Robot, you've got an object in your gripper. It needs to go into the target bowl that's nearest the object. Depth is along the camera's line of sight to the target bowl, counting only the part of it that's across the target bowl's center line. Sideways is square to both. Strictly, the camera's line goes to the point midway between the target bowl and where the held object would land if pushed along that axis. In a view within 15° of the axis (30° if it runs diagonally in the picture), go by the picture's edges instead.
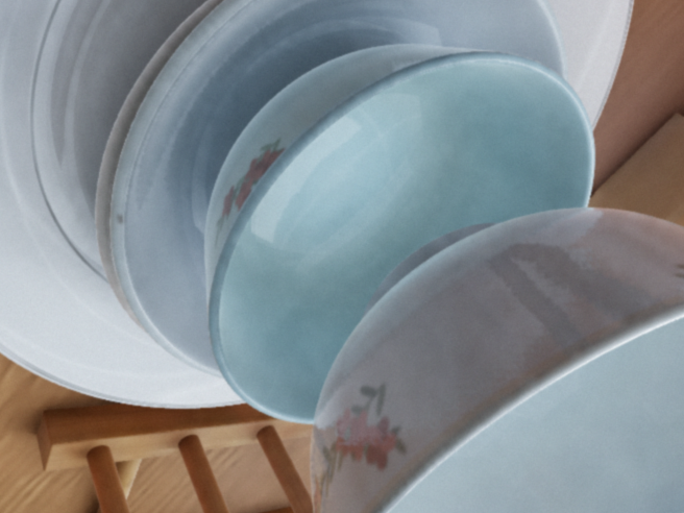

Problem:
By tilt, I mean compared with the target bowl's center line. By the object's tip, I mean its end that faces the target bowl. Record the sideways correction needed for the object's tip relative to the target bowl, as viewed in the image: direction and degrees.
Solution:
Left, 5.3°
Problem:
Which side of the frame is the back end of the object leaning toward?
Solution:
Left
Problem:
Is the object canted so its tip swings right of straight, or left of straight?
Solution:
Right
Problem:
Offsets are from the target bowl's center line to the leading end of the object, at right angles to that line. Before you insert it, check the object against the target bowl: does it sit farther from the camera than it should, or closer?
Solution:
Farther
